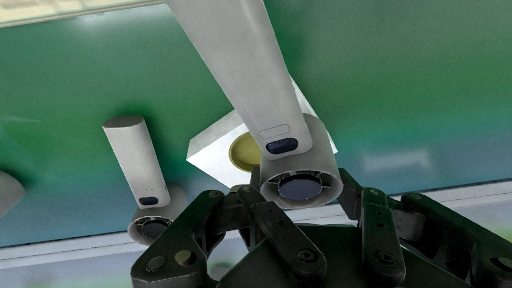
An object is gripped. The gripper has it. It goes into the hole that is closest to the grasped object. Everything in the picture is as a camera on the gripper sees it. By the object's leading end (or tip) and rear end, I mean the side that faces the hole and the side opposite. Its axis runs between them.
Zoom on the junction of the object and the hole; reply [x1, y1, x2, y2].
[200, 40, 400, 240]
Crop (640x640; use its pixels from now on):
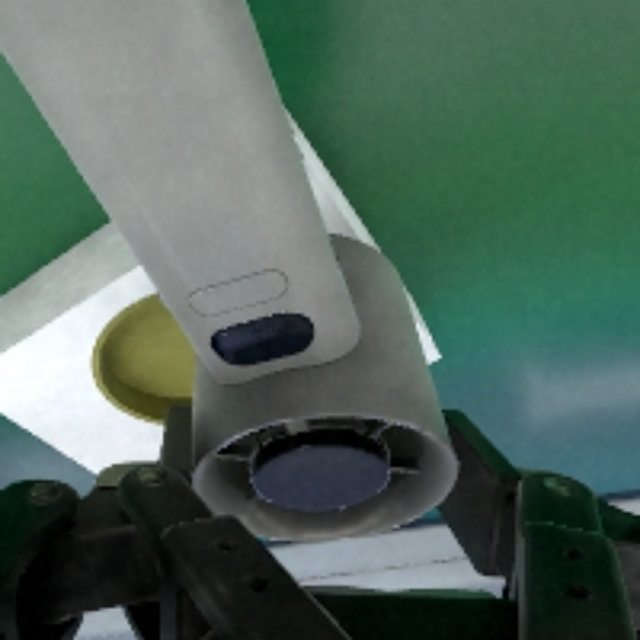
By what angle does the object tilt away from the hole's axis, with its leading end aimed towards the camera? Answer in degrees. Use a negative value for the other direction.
4
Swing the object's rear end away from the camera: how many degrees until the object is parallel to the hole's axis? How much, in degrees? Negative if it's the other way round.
-4
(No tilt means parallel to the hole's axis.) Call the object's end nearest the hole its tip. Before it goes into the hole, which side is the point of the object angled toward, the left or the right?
It's angled toward the right.
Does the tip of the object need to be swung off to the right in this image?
No.
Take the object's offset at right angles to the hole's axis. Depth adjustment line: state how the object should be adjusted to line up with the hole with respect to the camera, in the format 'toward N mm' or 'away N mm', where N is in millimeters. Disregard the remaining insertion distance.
away 22.5 mm
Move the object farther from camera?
Yes
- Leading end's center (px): [298, 307]
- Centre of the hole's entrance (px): [193, 363]
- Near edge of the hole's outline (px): [172, 294]
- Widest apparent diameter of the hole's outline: 188 px
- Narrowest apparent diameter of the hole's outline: 128 px
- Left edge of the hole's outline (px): [102, 382]
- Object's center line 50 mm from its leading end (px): [319, 471]
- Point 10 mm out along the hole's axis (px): [196, 387]
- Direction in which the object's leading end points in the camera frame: [0.02, -0.76, 0.65]
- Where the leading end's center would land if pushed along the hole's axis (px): [291, 285]
